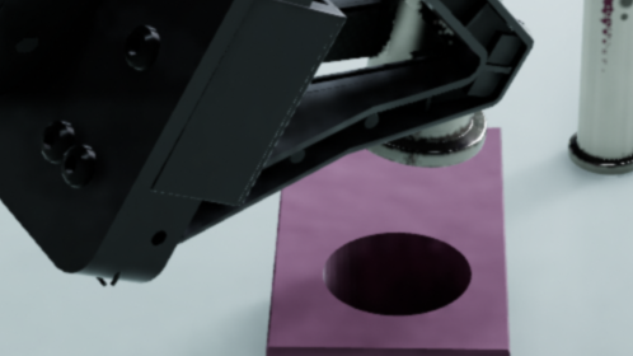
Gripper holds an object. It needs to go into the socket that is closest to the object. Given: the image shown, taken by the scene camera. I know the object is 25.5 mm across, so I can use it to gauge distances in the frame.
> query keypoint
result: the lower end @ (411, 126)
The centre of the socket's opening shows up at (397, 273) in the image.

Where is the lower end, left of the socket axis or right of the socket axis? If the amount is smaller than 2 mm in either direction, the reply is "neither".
right
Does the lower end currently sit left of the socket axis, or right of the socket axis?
right
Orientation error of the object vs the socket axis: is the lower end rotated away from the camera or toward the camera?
away
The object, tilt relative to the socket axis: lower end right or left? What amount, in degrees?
left, 11°
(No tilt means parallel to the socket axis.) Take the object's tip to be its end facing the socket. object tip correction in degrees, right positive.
11
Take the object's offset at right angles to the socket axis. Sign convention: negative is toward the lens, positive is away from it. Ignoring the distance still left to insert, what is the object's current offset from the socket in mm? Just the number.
-2.5
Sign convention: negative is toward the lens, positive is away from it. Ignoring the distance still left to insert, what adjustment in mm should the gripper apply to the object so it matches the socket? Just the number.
2.5
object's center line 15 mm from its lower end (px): (428, 53)
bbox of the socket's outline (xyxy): [323, 232, 471, 315]
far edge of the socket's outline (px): (397, 232)
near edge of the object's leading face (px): (411, 167)
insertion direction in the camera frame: [0.02, 0.84, 0.54]
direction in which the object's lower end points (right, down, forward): [-0.16, 0.80, 0.57]
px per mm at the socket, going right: 5.6
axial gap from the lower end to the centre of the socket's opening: 32.2 mm
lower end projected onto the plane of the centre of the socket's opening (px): (410, 281)
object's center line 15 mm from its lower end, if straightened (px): (412, 50)
